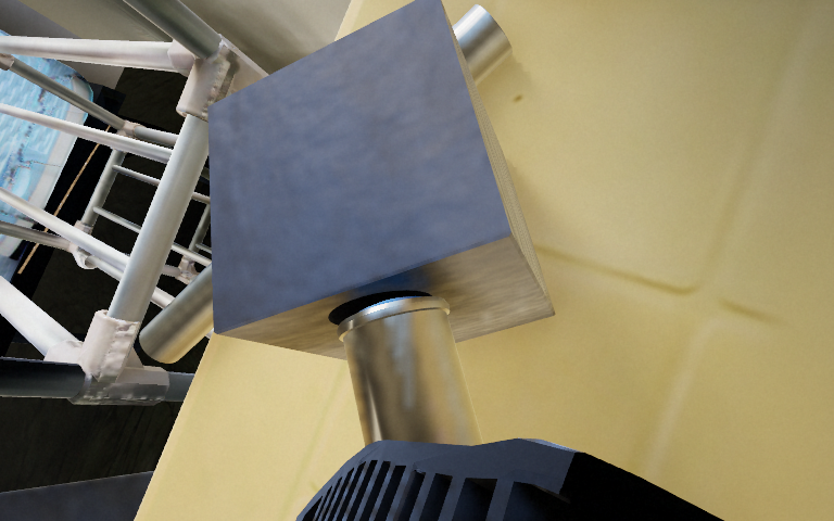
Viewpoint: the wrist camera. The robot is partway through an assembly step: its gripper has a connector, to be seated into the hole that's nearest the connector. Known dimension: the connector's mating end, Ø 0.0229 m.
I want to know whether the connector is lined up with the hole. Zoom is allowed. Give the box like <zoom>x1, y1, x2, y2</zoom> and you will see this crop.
<zoom>220, 200, 520, 500</zoom>
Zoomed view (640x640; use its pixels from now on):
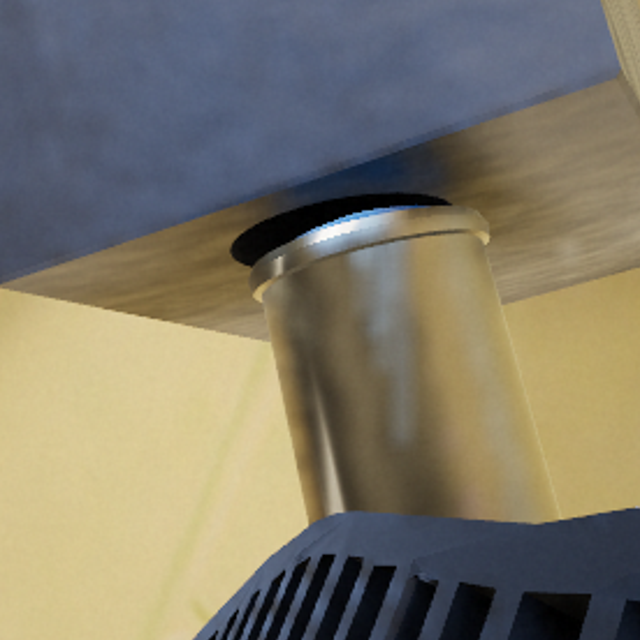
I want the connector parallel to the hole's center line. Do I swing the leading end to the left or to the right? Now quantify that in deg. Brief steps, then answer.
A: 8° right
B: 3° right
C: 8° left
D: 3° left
Leading end at (361,219)
20 mm back along its center line: (413,431)
If it were straight, that would be at (400,433)
The difference has a component of 13.5 px to the right
At about 11.38 px/mm, that's 13.5 / 11.38 = 1.2 mm
Its back end leans asin(1.2 / 20) = 3° that way, so its leading end points to the left
Answer: B
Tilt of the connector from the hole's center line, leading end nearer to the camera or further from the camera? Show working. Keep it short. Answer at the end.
Leading end at (361,219)
20 mm back along its center line: (413,431)
If it were straight, that would be at (400,433)
The difference has a component of 1.7 px further from the camera
At about 1.18 px/mm, that's 1.7 / 1.18 = 1.4 mm
Its back end leans asin(1.4 / 20) = 4° that way, so its leading end points nearer to the camera
Answer: nearer
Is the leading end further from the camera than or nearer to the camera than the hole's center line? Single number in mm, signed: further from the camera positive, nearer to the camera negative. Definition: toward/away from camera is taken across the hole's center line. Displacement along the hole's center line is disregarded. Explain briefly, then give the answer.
Leading end at (361,219), hole at (344,235)
Gap along the axis ≈ 1.7 mm
Pushed straight in, it lands at (358,202)
Its miss has a component of 29.2 px nearer to the camera
Scale that way ≈ 3.08 px/mm
Offset = 29.2 / 3.08 = 9.5 mm
Answer: -9.5
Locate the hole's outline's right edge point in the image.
(456,214)
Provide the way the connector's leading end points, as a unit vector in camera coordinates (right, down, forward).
[-0.25, -0.92, 0.31]
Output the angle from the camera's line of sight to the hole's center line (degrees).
73
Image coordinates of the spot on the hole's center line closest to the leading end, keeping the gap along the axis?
(347,250)
